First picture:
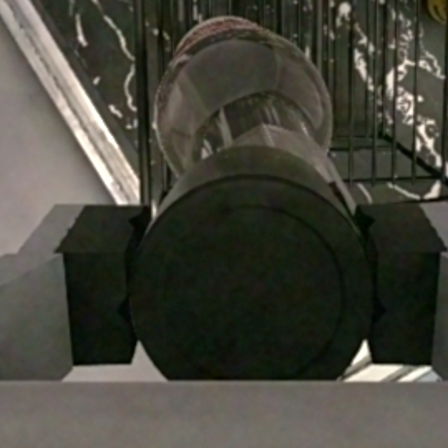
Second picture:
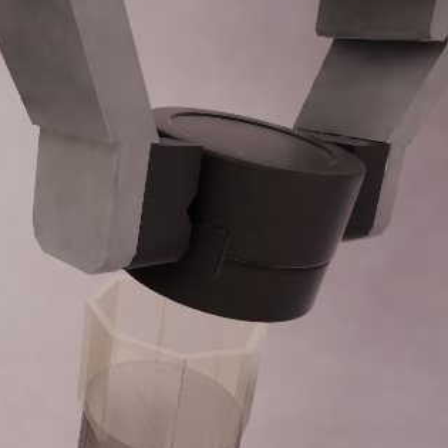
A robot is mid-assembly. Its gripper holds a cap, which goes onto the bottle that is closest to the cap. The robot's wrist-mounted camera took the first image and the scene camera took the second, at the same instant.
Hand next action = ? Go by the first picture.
Tilt the cap's rear end 4° to the right and 6° further from the camera, pivoting on its leading end. Move the cap 6.0 mm to the right and 1.7 mm further from the camera. Then push it straight on.
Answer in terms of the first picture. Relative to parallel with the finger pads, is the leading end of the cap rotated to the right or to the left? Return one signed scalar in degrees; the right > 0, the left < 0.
0
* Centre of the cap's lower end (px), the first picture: x=252, y=236
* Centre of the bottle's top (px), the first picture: x=282, y=222
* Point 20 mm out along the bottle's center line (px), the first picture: x=301, y=274
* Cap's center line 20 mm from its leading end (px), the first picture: x=251, y=287
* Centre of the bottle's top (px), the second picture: x=176, y=310
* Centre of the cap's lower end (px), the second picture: x=209, y=269
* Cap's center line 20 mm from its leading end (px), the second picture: x=244, y=155
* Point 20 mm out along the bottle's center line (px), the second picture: x=192, y=195
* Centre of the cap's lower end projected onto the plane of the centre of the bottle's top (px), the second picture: x=204, y=302
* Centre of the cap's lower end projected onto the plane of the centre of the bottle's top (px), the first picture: x=249, y=222
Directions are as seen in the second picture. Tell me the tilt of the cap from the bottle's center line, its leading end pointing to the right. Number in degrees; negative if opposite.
-7
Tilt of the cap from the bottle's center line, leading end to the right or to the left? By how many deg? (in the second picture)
Left, 7°
